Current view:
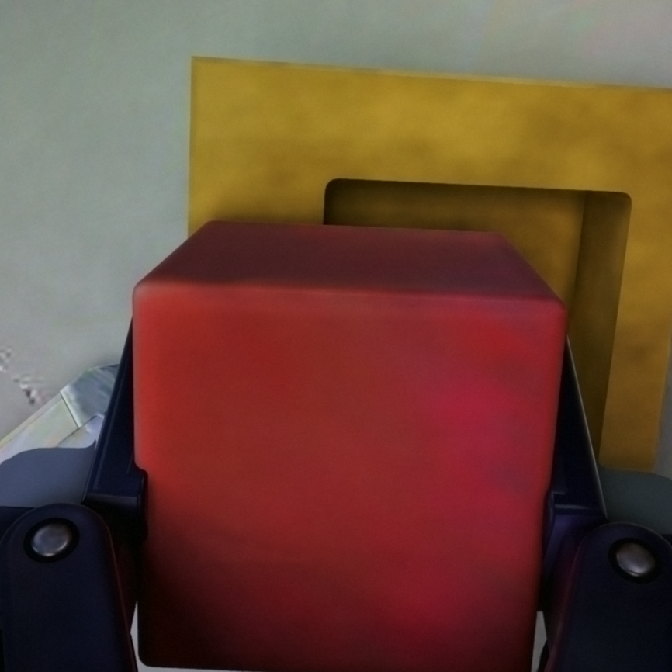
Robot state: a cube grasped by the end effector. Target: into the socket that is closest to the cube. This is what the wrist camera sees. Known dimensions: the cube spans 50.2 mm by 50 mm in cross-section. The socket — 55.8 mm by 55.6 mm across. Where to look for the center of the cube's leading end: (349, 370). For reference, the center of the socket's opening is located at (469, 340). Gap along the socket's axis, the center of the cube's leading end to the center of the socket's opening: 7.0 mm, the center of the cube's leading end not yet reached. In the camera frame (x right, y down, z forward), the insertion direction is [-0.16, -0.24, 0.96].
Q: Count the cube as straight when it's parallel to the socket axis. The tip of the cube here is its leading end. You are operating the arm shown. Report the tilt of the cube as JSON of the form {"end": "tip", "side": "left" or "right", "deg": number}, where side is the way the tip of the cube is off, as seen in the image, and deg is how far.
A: {"end": "tip", "side": "right", "deg": 10}
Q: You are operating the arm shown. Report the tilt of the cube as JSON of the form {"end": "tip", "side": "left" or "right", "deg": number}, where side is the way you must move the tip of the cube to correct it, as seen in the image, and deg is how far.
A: {"end": "tip", "side": "left", "deg": 10}
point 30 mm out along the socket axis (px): (524, 392)
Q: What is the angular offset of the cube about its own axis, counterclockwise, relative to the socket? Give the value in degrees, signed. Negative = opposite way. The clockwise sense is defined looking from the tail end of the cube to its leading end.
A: 1
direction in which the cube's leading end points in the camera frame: [0.01, -0.25, 0.97]
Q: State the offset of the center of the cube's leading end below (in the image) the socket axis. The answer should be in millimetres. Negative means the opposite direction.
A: 2.4
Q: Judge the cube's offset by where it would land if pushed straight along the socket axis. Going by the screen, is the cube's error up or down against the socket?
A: The error is down on the screen.
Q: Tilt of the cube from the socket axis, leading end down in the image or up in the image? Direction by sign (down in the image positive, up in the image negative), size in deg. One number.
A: 0
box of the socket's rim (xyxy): [308, 177, 633, 484]
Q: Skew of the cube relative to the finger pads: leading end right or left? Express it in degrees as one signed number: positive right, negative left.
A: 2
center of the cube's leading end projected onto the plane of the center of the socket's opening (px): (343, 358)
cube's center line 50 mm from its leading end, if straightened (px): (413, 493)
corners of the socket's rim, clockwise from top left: (325, 177), (633, 192), (595, 482), (308, 484)
